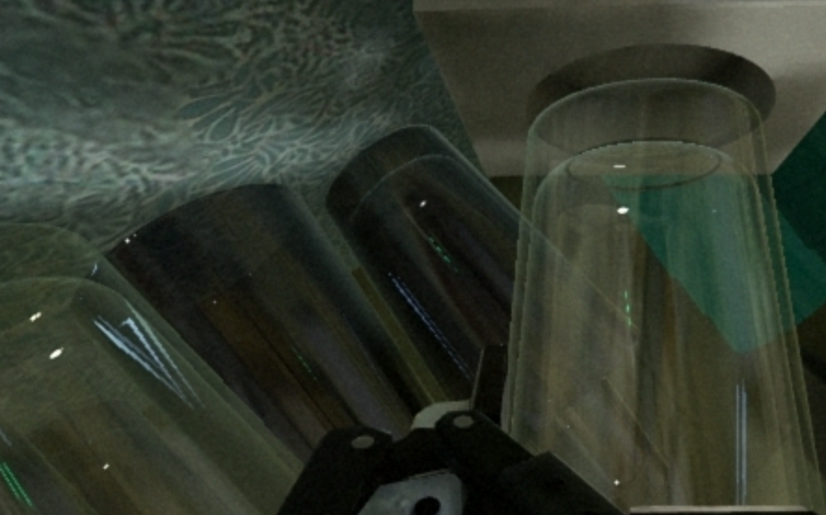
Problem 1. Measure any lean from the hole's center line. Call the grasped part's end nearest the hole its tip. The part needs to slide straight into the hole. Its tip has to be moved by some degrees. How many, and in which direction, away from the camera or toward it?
4 degrees, away from the camera.

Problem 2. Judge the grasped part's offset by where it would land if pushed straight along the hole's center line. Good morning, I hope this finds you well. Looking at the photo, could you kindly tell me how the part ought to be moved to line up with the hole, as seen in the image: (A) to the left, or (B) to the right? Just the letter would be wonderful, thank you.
B
